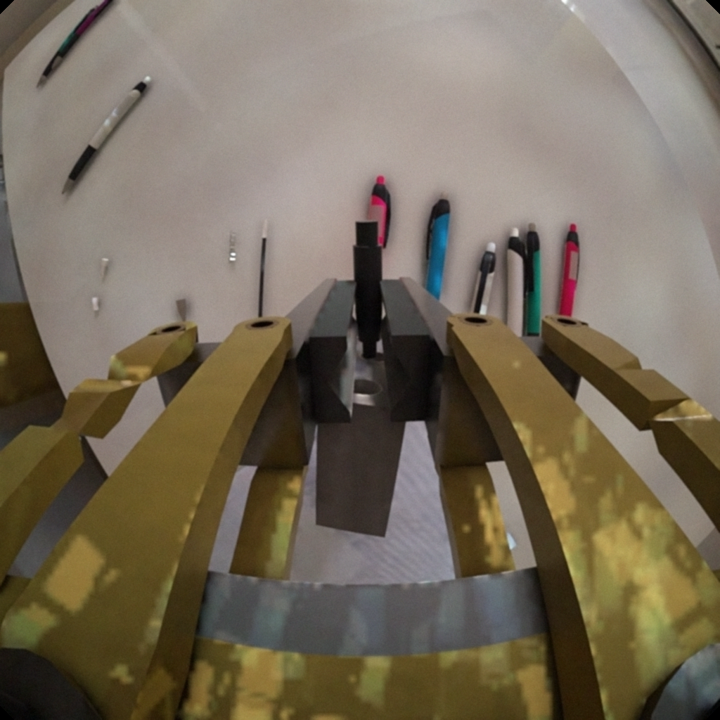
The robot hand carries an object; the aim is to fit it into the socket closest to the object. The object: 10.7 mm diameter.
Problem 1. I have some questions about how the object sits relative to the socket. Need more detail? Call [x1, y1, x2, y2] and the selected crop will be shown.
[290, 260, 430, 400]
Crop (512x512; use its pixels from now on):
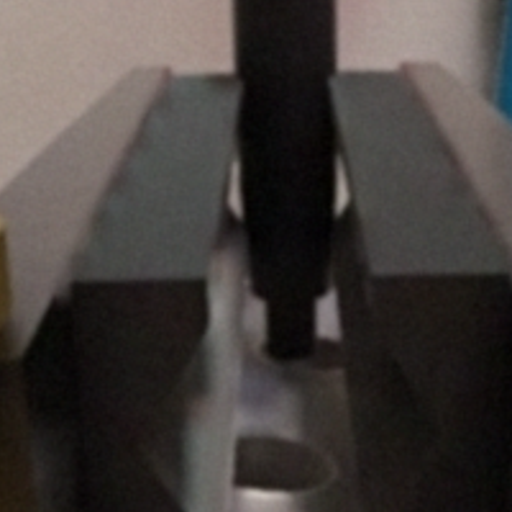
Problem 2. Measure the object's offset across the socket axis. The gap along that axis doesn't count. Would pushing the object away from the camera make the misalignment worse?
No
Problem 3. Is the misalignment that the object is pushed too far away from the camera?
No
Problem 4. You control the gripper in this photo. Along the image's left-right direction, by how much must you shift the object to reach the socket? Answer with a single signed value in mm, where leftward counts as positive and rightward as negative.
-2.3 mm
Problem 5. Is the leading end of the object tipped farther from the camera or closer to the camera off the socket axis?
Farther
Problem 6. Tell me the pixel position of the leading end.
x=291, y=349
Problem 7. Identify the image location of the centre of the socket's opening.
x=311, y=352
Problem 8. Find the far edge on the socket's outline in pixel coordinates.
x=312, y=335
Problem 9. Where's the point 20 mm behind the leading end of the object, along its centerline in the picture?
x=288, y=179
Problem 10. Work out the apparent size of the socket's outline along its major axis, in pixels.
107
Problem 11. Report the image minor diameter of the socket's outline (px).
36
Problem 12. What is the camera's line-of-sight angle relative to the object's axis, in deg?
64
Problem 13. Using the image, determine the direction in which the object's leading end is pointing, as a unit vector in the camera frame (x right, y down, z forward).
[0.03, 0.89, 0.45]
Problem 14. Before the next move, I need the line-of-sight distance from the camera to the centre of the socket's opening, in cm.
14.3 cm
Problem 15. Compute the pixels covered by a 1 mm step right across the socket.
8.7
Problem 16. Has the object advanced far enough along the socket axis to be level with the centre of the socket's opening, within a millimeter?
Yes
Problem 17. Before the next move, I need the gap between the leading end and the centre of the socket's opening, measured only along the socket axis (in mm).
0.8
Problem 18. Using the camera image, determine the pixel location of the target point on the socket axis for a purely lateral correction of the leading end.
x=311, y=345
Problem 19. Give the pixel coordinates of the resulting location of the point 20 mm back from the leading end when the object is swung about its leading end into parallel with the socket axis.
x=307, y=175
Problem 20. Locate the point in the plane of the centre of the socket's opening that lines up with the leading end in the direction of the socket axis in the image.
x=290, y=356
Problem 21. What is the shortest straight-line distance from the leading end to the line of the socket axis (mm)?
3.0
